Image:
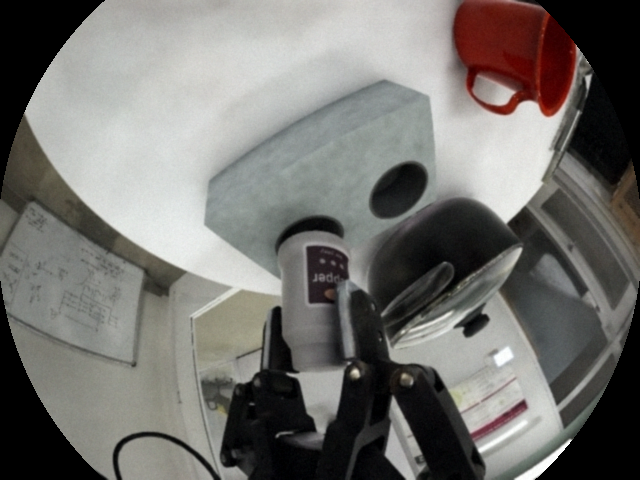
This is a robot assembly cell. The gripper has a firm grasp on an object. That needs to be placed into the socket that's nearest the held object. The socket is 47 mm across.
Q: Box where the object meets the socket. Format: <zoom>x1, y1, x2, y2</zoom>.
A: <zoom>160, 150, 460, 450</zoom>
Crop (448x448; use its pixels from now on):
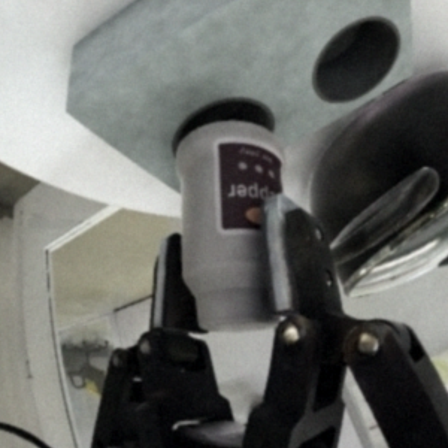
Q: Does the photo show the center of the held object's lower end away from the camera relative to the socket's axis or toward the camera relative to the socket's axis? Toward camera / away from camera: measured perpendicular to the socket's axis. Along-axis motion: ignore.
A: Toward
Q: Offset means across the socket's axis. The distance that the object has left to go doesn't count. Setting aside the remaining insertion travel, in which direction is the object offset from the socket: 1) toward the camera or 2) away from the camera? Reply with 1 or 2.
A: 1
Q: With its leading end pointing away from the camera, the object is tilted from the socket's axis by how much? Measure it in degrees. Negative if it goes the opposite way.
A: 4
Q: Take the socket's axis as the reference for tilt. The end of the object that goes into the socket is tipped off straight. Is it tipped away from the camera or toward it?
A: away
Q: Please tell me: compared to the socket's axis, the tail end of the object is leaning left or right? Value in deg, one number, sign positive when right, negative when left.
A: -15
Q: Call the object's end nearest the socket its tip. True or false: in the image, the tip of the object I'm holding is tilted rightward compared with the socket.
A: True
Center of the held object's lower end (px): (230, 156)
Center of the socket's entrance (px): (225, 138)
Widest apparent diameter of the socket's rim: 99 px
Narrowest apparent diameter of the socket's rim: 62 px
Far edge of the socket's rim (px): (235, 164)
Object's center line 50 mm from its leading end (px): (234, 271)
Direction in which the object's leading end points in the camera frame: [-0.04, -0.75, 0.66]
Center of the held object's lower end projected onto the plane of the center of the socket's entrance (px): (219, 129)
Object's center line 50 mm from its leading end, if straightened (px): (273, 264)
